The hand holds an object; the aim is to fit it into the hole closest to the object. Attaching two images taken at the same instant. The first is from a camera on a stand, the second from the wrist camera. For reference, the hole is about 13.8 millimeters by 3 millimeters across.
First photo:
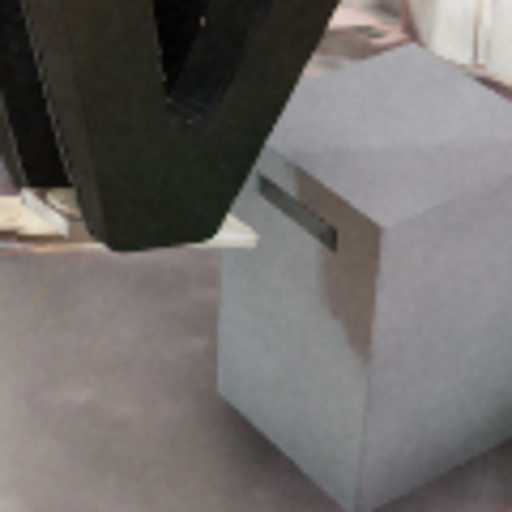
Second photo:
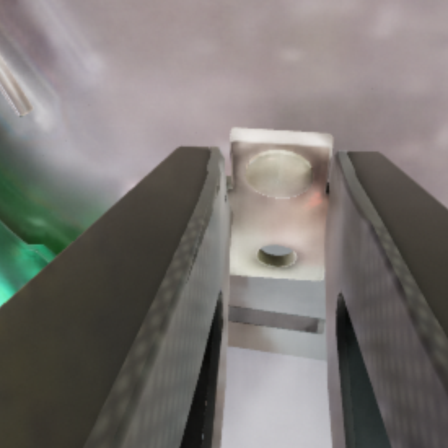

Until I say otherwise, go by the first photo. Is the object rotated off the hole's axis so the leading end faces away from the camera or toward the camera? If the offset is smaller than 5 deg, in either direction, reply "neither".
away
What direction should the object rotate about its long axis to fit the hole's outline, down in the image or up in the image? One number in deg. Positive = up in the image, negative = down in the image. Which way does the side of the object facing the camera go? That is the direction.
-7
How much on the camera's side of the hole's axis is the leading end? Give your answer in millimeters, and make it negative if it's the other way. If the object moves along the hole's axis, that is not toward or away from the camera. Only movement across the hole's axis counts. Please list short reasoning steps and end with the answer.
The first photo: leading end at (226, 220), hole at (294, 210)
The second photo: leading end at (275, 273), hole at (270, 319)
Let g be the gap along the axis, d the offset away from the first photo's camera, and s the offset downward in the first photo
s ≈ -2.0 mm
In the first photo it looks 7.7 mm out along the axis: 0.85 g + 0.53 d = 7.7
In the second photo it looks 0.5 mm across the axis (right is positive): 0.84 d - 0.54 s = 0.5
Solving: g = 9.5 mm, d = -0.7 mm
So: +0.7
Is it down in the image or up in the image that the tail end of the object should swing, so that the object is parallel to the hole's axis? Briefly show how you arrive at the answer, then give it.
Leading end at (226, 220)
20 mm back along its center line: (85, 213)
If it were straight, that would be at (81, 278)
The difference has a component of 58.2 px up in the image
At about 9.07 px/mm, that's 58.2 / 9.07 = 6.4 mm
Its tail end leans asin(6.4 / 20) = 19° that way, so its leading end points down in the image
So: down
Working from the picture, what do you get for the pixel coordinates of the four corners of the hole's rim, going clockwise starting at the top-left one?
(259, 173), (332, 228), (330, 248), (258, 193)
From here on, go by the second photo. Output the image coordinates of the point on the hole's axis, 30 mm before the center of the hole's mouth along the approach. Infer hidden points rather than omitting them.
(276, 123)
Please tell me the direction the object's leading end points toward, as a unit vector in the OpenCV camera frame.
[-0.02, 0.67, 0.75]
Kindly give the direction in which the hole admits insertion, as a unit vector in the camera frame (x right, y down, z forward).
[-0.03, 0.90, 0.43]
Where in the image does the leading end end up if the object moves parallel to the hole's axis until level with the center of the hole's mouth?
(273, 328)
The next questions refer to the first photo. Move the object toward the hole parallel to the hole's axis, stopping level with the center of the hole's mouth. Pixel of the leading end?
(290, 193)
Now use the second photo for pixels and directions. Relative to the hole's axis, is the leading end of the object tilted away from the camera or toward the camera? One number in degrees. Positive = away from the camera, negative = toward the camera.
+22
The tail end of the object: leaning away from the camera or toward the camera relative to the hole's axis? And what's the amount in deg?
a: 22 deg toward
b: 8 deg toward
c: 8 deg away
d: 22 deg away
a
